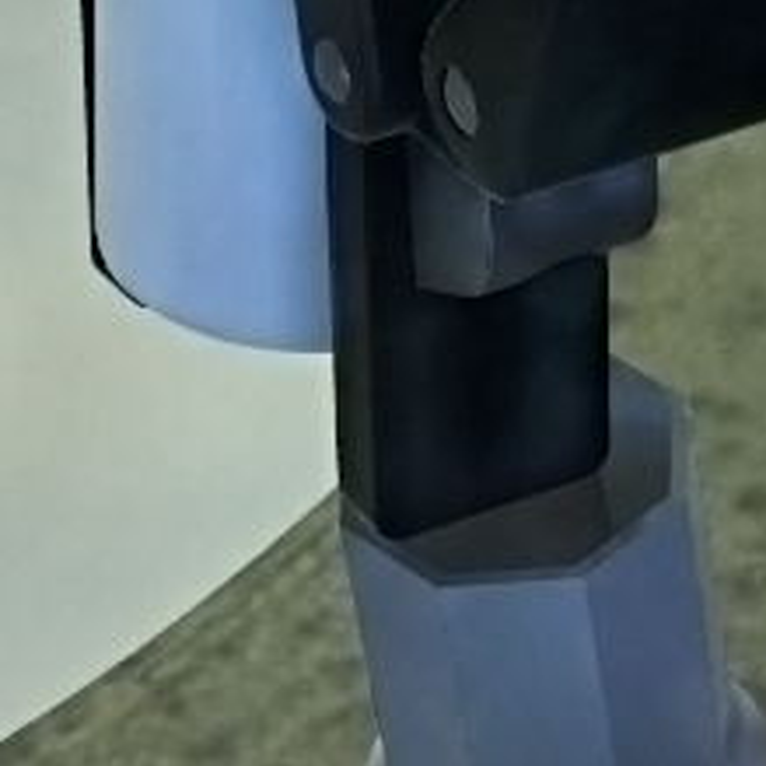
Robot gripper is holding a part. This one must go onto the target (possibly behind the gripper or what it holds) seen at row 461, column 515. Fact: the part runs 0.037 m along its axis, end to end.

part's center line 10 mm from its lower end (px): [312, 141]
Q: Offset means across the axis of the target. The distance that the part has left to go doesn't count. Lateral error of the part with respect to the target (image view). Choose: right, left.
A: Left
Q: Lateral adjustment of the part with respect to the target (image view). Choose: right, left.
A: Right
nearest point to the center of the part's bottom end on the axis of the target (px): [490, 317]
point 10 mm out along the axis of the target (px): [499, 370]
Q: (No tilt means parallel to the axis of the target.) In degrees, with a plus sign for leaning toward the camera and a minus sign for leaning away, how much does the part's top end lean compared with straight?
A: -10°
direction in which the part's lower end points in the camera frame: [-0.06, 0.85, 0.52]
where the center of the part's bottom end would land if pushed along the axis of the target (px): [341, 394]
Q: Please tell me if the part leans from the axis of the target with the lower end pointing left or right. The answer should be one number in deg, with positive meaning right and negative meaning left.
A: -9
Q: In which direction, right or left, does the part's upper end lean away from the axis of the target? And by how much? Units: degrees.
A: right, 9°
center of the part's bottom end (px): [313, 250]
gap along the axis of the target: 15.7 mm
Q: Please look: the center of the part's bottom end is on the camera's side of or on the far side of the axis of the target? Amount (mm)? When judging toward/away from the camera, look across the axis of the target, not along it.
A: far side, 11.8 mm
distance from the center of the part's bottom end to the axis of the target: 17.4 mm
